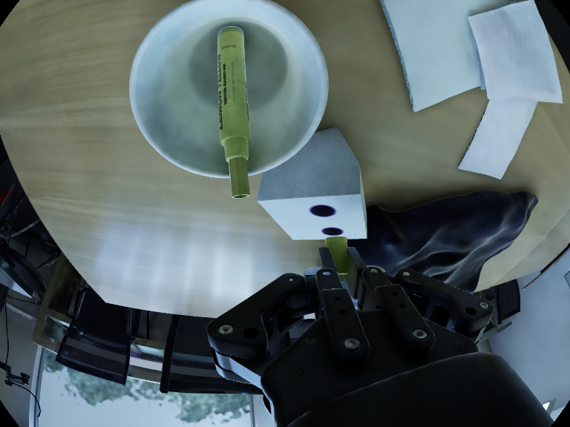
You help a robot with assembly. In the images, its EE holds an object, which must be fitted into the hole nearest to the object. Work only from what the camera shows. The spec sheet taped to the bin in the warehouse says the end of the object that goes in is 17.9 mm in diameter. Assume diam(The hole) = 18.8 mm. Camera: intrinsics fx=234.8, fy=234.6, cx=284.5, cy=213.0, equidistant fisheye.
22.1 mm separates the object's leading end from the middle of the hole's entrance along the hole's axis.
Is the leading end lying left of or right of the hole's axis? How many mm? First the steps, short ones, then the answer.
Leading end at x=336, y=238, hole at x=322, y=211
Gap along the axis ≈ 22.1 mm
Pushed straight in, it lands at x=337, y=211
Its miss has a component of 14.8 px right
Scale that way ≈ 1.29 px/mm
Offset = 14.8 / 1.29 = 11.5 mm
So: Right, 11.5 mm
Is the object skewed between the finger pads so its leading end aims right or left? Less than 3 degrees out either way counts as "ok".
ok
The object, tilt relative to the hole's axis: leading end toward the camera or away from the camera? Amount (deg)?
Toward, 10 degrees
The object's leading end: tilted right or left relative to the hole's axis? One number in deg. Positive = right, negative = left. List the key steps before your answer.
Leading end at x=336, y=238
20 mm back along its center line: x=336, y=265
If it were straight, that would be at x=334, y=264
The difference has a component of 2.4 px right
At about 1.41 px/mm, that's 2.4 / 1.41 = 1.7 mm
Its back end leans asin(1.7 / 20) = 5° that way, so its leading end points left
So: -5
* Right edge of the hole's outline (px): x=334, y=211
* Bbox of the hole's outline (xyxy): [310, 205, 334, 216]
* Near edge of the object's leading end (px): x=336, y=236
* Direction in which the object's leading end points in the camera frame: [0.02, -0.96, 0.28]
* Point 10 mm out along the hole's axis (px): x=321, y=222
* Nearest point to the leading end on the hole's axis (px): x=320, y=237
